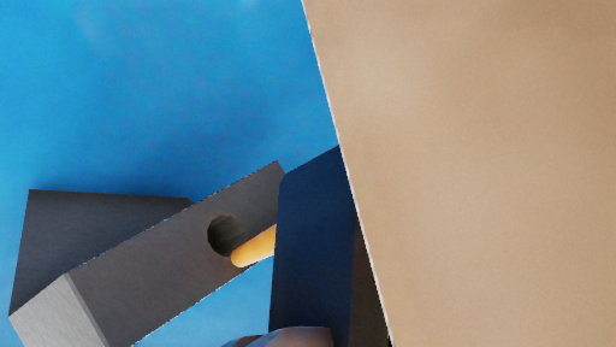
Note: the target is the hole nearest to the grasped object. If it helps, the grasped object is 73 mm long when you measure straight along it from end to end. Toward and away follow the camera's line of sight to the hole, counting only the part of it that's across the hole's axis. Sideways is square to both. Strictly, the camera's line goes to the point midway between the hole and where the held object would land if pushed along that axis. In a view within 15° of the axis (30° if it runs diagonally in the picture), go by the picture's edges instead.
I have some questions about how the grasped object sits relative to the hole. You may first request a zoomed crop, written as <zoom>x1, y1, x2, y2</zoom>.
<zoom>150, 180, 290, 320</zoom>
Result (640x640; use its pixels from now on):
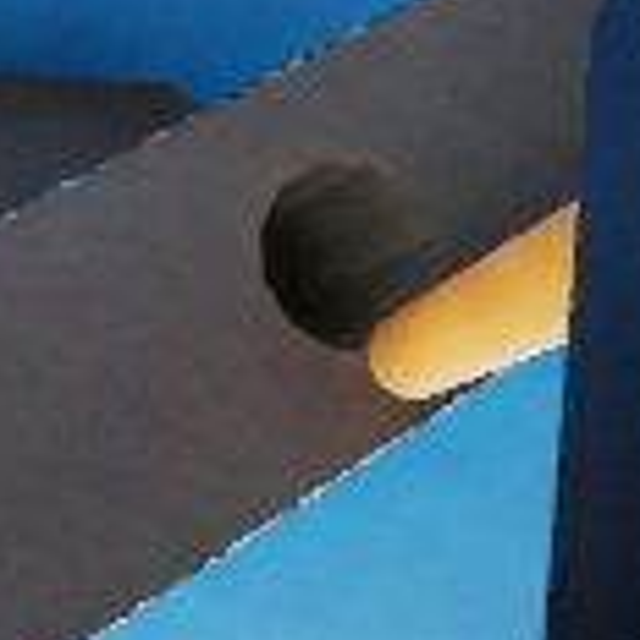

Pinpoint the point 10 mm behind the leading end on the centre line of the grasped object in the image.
(520, 299)

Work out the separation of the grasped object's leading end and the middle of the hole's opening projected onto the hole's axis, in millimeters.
0.9 mm

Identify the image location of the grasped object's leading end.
(401, 359)

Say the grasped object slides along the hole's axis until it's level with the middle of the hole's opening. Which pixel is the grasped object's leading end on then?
(391, 363)

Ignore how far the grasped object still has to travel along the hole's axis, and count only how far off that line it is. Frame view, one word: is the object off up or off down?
down

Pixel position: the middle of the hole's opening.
(350, 255)

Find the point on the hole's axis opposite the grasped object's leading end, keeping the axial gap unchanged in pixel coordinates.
(359, 251)
